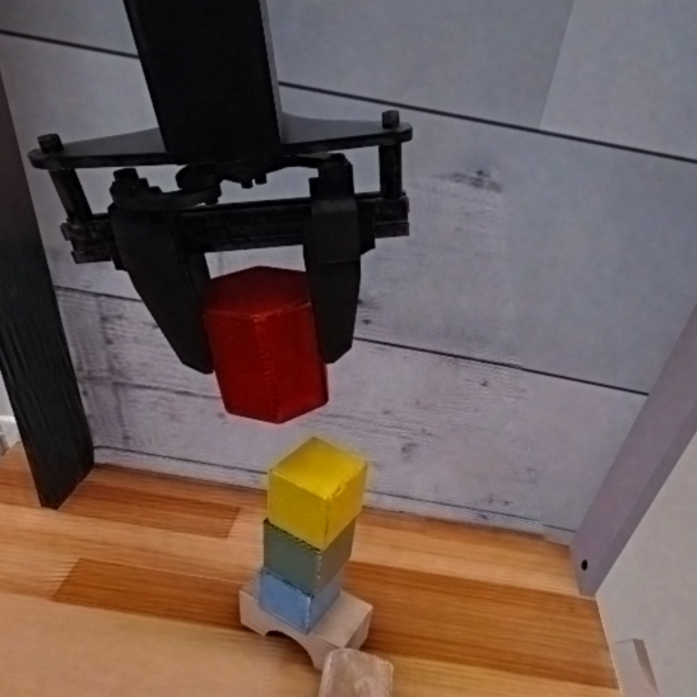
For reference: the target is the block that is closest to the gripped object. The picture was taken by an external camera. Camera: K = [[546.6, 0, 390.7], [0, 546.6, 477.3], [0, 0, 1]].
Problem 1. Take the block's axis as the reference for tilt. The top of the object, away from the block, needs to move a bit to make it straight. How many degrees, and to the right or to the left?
10° to the right
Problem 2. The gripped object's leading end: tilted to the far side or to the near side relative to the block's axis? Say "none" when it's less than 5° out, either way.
none
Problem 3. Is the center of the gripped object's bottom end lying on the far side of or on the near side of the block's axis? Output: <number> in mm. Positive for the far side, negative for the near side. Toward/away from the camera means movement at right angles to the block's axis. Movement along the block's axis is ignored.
13
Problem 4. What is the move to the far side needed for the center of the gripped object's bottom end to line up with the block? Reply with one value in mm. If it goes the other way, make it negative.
-13
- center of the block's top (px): [320, 464]
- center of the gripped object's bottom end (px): [278, 392]
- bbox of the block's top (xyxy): [267, 434, 369, 499]
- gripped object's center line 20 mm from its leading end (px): [269, 345]
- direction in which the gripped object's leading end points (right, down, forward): [0.03, 0.74, 0.68]
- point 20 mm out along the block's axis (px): [323, 423]
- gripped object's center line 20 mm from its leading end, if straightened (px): [279, 344]
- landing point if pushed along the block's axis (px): [277, 442]
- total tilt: 10°
